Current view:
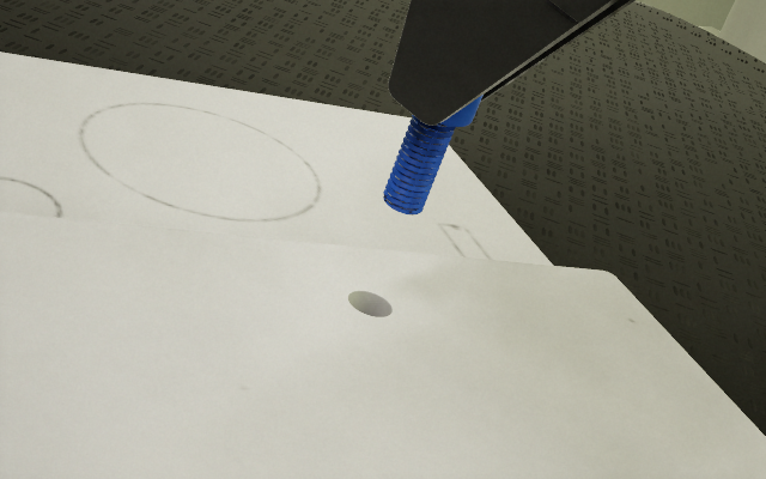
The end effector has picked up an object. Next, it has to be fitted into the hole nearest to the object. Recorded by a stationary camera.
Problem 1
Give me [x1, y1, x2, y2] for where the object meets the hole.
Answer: [160, 20, 500, 360]
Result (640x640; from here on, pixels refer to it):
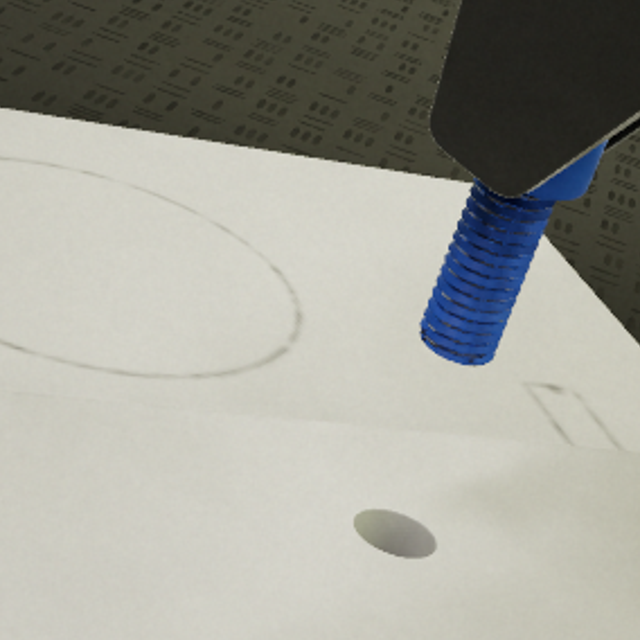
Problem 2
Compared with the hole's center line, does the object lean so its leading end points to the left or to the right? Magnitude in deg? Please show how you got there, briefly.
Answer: Leading end at (455, 342)
10 mm back along its center line: (488, 258)
If it were straight, that would be at (487, 255)
The difference has a component of 1.6 px to the right
At about 10.12 px/mm, that's 1.6 / 10.12 = 0.2 mm
Its upper end leans asin(0.2 / 10) = 1° that way, so its leading end points to the left
Answer: left, 1°
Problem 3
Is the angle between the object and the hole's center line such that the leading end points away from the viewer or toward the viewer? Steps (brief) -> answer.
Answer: If it were straight, the object would be seen about 67° from end-on
It's seen about 63° from end-on
Its upper end leans 67 - 63 = 4° toward the viewer, so its leading end points away from the viewer
Answer: away
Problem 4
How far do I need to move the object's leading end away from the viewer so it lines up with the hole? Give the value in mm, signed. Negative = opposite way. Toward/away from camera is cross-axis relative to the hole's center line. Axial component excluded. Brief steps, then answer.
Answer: Leading end at (455, 342), hole at (395, 532)
Gap along the axis ≈ 22.1 mm
Pushed straight in, it lands at (389, 523)
Its miss has a component of 6.3 px away from the viewer
Scale that way ≈ 4.57 px/mm
Offset = 6.3 / 4.57 = 1.4 mm
Answer: -1.4
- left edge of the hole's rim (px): (355, 517)
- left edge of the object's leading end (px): (417, 328)
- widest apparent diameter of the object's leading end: 81 px
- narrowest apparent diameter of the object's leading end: 37 px
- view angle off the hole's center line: 61°
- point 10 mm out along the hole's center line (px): (425, 452)
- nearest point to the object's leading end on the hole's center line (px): (462, 351)
